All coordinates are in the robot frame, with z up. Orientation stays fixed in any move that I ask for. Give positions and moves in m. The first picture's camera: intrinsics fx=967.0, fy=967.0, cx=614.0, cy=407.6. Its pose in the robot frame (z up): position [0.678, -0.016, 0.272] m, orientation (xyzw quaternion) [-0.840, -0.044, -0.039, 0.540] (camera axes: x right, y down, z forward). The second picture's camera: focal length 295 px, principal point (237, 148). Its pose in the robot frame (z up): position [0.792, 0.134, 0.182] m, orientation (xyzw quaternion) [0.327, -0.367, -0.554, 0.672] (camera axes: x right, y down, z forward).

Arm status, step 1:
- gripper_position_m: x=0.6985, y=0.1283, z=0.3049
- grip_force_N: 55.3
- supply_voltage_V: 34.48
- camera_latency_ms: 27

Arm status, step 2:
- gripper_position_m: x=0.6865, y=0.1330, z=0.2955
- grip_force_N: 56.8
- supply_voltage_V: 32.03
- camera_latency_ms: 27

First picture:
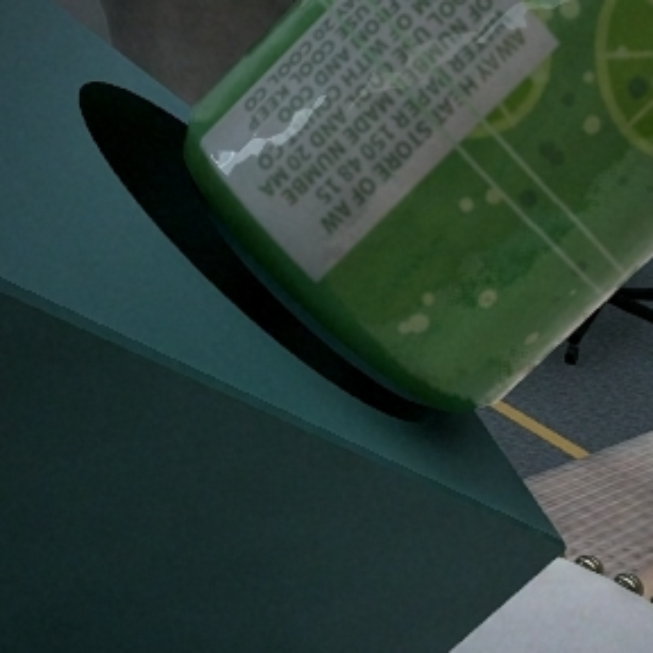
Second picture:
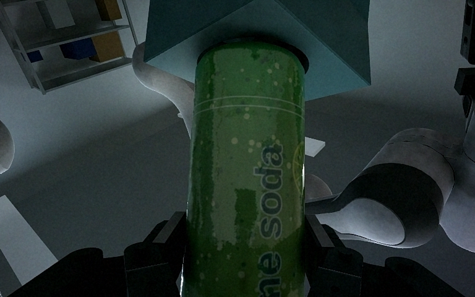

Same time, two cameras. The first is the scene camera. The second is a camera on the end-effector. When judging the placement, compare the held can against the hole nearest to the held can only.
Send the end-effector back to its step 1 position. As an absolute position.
x=0.6985, y=0.1283, z=0.3049

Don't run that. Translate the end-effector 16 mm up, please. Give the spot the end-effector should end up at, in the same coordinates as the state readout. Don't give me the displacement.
x=0.6865, y=0.1330, z=0.3115

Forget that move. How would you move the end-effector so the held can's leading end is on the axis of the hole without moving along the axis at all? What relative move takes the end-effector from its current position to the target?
x=-0.0053, y=-0.0015, z=0.0053
